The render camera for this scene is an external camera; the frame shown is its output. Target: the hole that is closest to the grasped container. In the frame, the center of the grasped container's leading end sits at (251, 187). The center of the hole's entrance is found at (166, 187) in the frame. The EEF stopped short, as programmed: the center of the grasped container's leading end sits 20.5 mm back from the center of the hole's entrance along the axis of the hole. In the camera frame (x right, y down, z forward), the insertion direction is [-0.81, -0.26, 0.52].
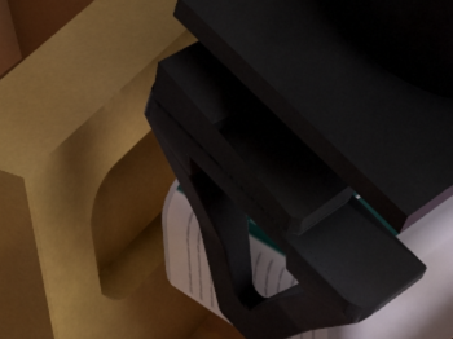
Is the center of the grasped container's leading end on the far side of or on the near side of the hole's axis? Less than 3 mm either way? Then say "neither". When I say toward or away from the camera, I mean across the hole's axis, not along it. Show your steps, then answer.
Leading end at (251, 187), hole at (166, 187)
Gap along the axis ≈ 20.5 mm
Pushed straight in, it lands at (185, 166)
Its miss has a component of 11.7 px to the far side
Scale that way ≈ 1.88 px/mm
Offset = 11.7 / 1.88 = 6.2 mm
Final answer: far side

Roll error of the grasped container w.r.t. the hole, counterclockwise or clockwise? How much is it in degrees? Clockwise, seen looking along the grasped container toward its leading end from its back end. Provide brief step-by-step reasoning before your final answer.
Across its leading end, its midline runs from (163, 245) to (334, 132)
Matched to the hole, that would run from (164, 246) to (334, 131)
So it's rolled about 1° clockwise
Final answer: clockwise, 1°

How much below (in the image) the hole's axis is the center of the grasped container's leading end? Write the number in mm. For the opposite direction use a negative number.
-6.9

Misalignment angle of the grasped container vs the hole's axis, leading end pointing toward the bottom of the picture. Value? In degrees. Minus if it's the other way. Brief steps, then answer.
Leading end at (251, 187)
50 mm back along its center line: (400, 275)
If it were straight, that would be at (426, 242)
The difference has a component of 38.8 px toward the bottom of the picture
At about 4.12 px/mm, that's 38.8 / 4.12 = 9.4 mm
Its back end leans asin(9.4 / 50) = 11° that way, so its leading end points toward the top of the picture
Final answer: -11

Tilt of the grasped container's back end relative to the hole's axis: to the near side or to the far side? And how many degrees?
near side, 7°

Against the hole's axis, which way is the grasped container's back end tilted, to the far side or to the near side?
near side

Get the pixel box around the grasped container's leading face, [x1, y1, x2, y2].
[162, 86, 334, 287]

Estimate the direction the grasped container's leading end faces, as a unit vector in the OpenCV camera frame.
[-0.68, -0.42, 0.61]

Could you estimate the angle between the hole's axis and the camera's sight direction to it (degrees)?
60°
